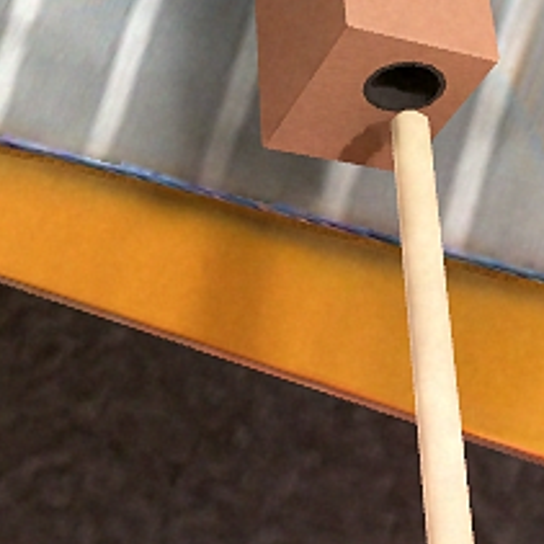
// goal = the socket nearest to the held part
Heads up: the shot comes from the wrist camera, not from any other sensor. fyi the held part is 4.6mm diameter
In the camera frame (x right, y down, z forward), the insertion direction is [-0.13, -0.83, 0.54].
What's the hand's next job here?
Move the held part 1.9 mm toward the camera. Then slide it straight in.
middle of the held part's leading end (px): [409, 116]
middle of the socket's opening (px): [404, 87]
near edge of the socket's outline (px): [402, 65]
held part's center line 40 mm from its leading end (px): [438, 419]
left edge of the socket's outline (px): [368, 91]
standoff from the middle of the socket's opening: 3.0 mm
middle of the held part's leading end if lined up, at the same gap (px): [407, 107]
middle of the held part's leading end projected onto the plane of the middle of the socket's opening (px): [406, 96]
